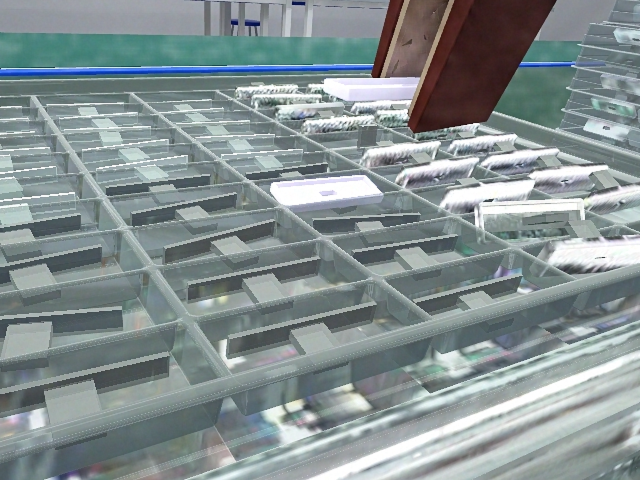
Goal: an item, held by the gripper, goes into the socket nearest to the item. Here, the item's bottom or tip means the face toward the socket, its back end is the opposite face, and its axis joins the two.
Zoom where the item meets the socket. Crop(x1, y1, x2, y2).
crop(190, 10, 500, 320)
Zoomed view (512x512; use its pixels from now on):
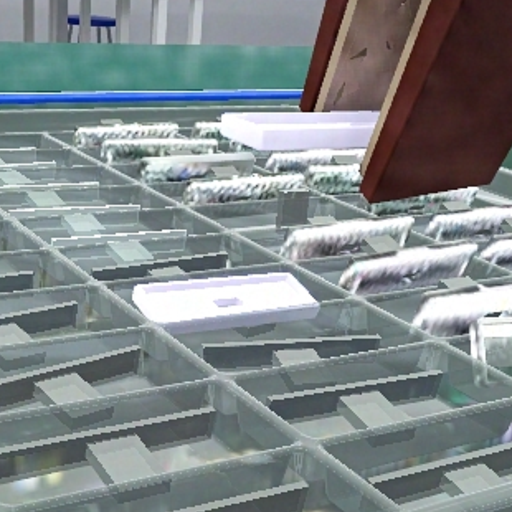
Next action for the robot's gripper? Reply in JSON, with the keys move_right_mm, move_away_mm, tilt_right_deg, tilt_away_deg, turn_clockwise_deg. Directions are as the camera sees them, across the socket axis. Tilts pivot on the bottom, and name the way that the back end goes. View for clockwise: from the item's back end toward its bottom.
{"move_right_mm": -2.9, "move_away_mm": 3.4, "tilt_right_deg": 0, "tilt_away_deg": 0, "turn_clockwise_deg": -1}
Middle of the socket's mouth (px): [296, 332]
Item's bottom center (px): [337, 140]
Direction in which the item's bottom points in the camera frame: [-0.08, 0.91, 0.40]
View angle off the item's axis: 80.1°
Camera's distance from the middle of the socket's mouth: 17.3 cm
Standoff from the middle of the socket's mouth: 33.6 mm
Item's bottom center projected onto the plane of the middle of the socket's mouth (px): [312, 341]
